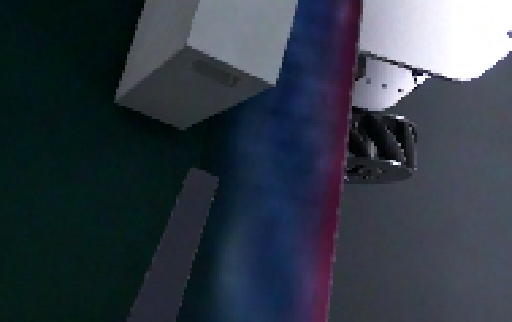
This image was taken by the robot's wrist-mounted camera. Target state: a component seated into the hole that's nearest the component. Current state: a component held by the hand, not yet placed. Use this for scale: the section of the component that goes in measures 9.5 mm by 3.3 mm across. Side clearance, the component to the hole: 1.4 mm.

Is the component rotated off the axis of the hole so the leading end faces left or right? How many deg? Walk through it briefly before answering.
Leading end at (204, 172)
30 mm back along its center line: (160, 293)
If it were straight, that would be at (170, 296)
The difference has a component of 10.3 px left
At about 4.46 px/mm, that's 10.3 / 4.46 = 2.3 mm
Its back end leans asin(2.3 / 30) = 4° that way, so its leading end points right
Answer: Right, 4 deg
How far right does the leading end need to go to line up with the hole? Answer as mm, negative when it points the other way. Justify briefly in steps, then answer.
Leading end at (204, 172), hole at (214, 73)
Gap along the axis ≈ 22.7 mm
Pushed straight in, it lands at (229, 84)
Its miss has a component of 17.4 px right
Scale that way ≈ 4.28 px/mm
Offset = 17.4 / 4.28 = 4.1 mm
Answer: -4.1
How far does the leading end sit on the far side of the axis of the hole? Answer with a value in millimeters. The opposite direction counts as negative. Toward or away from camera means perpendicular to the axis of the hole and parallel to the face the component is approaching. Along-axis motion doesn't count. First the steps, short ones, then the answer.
Leading end at (204, 172), hole at (214, 73)
Gap along the axis ≈ 22.7 mm
Pushed straight in, it lands at (229, 84)
Its miss has a component of 7.5 px farther from the camera
Scale that way ≈ 1.92 px/mm
Offset = 7.5 / 1.92 = 3.9 mm
Answer: 3.9
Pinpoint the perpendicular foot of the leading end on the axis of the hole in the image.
(188, 163)
